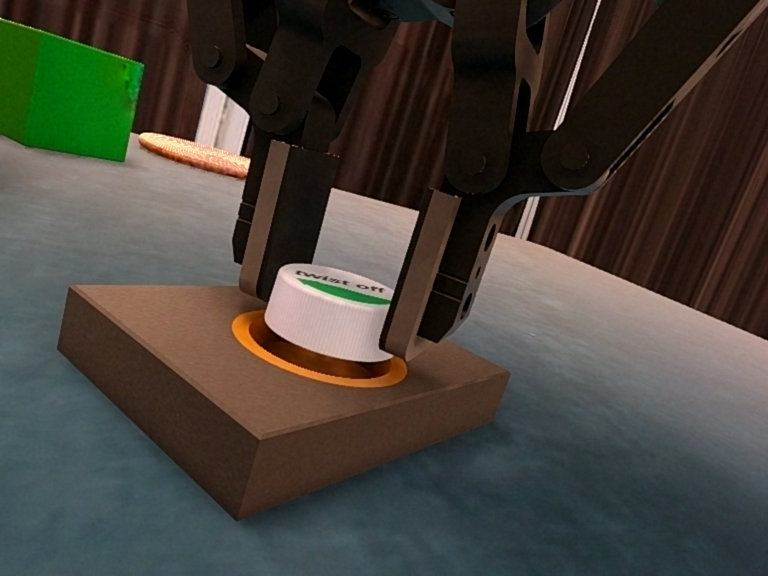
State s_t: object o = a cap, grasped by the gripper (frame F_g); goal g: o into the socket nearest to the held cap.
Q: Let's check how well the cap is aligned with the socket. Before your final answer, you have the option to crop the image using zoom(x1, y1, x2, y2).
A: zoom(110, 170, 420, 480)
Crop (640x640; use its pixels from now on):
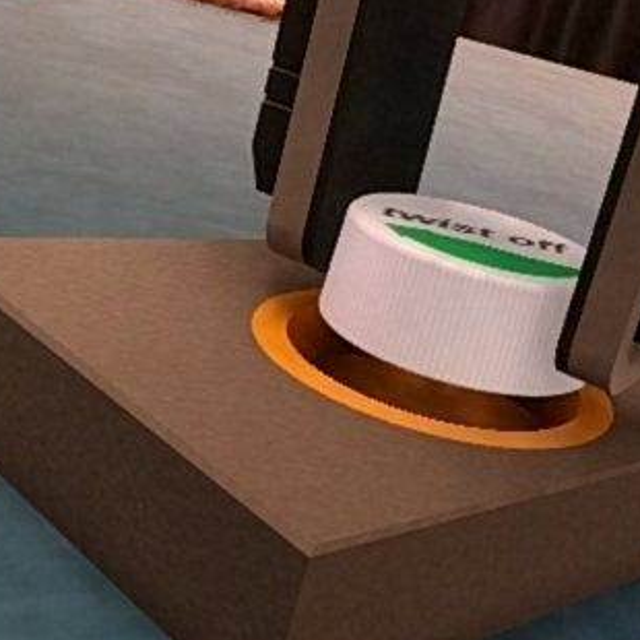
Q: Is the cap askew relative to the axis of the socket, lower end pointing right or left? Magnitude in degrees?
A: 1° right
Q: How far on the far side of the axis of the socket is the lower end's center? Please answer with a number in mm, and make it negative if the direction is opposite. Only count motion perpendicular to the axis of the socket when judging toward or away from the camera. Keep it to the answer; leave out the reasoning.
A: 1.5
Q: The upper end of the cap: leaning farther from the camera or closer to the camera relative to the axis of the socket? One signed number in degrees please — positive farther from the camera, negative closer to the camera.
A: 0
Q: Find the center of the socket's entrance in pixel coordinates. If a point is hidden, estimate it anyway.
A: [437, 360]
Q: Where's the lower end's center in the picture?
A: [457, 335]
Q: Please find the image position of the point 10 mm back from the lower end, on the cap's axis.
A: [479, 256]
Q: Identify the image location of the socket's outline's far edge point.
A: [450, 317]
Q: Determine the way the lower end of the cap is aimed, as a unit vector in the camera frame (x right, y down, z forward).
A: [-0.28, 0.93, 0.22]
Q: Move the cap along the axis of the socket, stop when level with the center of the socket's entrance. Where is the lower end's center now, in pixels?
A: [449, 359]
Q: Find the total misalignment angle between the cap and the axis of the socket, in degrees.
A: 1
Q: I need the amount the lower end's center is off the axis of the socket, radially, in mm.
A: 2.1
